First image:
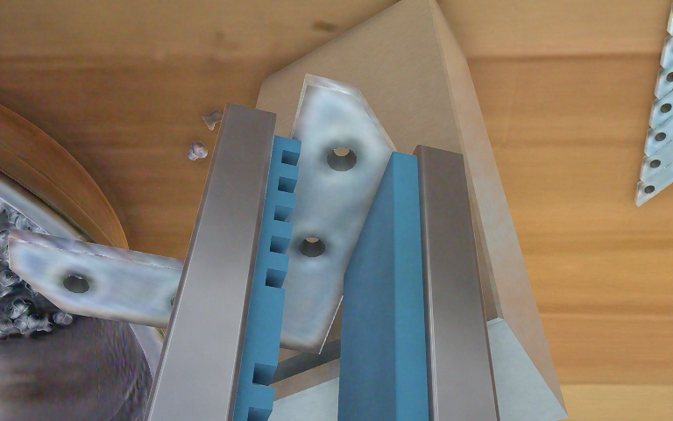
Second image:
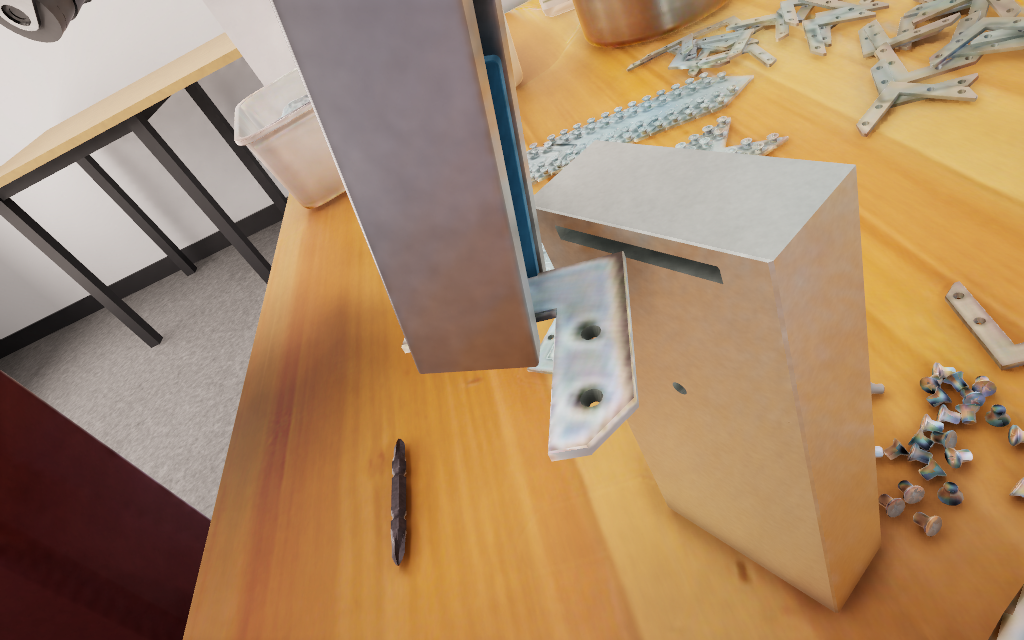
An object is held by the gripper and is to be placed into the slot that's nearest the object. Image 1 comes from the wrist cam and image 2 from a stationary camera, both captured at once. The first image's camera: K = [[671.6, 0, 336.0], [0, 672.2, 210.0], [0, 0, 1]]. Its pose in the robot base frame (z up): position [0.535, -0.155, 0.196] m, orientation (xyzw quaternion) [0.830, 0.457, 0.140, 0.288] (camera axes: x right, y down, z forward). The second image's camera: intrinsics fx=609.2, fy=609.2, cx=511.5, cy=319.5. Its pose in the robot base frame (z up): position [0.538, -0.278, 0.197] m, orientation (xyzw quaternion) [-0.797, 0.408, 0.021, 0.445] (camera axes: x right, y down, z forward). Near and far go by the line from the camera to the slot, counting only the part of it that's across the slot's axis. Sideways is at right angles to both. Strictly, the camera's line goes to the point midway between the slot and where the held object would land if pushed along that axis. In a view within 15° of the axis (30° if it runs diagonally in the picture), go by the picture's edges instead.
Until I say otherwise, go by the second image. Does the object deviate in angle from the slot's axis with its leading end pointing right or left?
Right
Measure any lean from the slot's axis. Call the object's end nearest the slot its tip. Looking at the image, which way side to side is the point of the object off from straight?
Right
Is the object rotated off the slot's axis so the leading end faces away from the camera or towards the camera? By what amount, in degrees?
0.8° away
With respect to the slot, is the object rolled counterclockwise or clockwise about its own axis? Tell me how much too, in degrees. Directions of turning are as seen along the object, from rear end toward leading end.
0.5° counterclockwise
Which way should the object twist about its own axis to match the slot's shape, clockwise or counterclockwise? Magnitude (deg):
0.5° clockwise
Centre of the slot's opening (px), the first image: (322, 354)
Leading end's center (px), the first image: (319, 350)
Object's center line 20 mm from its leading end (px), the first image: (245, 271)
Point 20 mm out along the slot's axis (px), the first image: (246, 272)
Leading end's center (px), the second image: (624, 254)
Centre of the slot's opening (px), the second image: (628, 251)
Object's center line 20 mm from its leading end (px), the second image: (551, 318)
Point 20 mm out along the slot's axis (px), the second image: (560, 320)
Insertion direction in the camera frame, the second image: [0.68, -0.66, 0.32]
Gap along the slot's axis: 1 mm
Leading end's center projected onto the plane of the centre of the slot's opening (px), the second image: (628, 250)
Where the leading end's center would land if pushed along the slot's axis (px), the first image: (323, 354)
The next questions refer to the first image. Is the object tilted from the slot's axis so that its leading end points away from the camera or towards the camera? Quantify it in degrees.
3.8° away
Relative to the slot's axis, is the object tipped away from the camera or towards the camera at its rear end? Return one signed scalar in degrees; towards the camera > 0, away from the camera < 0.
3.8
